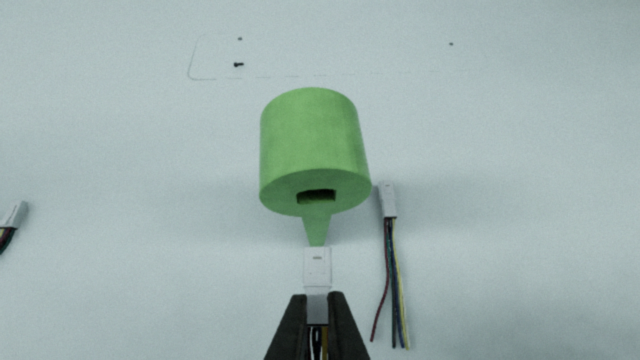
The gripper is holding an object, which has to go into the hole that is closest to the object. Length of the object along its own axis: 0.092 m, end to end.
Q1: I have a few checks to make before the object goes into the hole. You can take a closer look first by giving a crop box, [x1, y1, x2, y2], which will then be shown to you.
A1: [220, 130, 450, 360]
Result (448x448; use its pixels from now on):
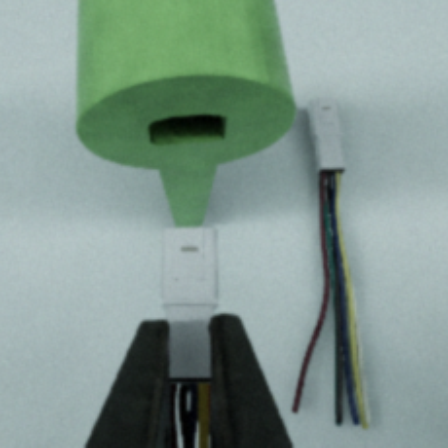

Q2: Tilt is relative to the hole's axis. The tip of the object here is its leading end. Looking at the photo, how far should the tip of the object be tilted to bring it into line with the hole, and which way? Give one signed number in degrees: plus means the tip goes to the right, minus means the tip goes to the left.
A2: -7°

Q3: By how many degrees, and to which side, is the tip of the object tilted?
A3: 7° to the right

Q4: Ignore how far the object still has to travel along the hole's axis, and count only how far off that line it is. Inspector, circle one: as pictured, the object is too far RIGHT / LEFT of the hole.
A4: Left

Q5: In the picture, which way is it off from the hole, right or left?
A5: left

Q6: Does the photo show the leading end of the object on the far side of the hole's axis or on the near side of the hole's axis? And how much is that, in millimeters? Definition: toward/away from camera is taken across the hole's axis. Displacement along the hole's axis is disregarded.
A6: 4.6 mm to the far side

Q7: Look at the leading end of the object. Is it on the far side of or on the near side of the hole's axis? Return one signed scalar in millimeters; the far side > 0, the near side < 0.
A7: 4.6

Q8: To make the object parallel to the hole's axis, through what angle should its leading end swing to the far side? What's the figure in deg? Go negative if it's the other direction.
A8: -1

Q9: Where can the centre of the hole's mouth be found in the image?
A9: (187, 130)

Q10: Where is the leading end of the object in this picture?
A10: (190, 231)

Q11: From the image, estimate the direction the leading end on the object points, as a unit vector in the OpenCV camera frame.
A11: [0.04, -0.88, 0.48]

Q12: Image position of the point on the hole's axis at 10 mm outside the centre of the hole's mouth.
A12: (191, 174)

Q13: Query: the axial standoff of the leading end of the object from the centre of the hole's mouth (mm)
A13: 20.3
